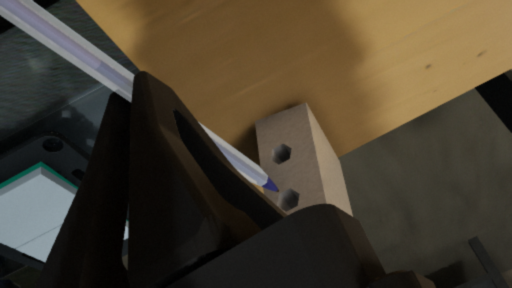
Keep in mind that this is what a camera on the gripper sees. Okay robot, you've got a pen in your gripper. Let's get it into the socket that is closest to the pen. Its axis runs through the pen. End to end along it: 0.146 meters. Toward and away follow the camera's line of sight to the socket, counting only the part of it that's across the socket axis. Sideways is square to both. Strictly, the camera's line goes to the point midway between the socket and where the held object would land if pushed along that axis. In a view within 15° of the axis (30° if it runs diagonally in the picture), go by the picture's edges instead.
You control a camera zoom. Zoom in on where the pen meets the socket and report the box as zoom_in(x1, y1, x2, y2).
zoom_in(230, 120, 350, 240)
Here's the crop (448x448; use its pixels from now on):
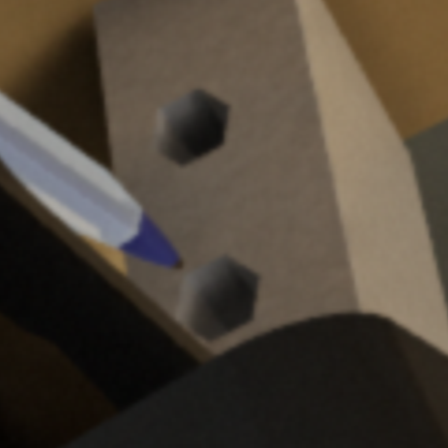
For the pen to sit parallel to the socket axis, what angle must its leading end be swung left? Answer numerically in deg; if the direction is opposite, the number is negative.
10
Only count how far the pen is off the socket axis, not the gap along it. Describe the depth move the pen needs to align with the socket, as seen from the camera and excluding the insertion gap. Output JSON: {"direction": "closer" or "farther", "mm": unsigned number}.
{"direction": "farther", "mm": 4}
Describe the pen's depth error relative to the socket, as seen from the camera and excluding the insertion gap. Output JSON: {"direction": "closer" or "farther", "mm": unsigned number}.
{"direction": "closer", "mm": 4}
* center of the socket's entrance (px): (217, 298)
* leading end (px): (180, 265)
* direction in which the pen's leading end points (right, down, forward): [0.53, 0.41, 0.74]
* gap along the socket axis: 15 mm
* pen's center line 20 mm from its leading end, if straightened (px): (109, 177)
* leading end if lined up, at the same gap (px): (168, 238)
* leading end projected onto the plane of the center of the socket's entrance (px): (228, 324)
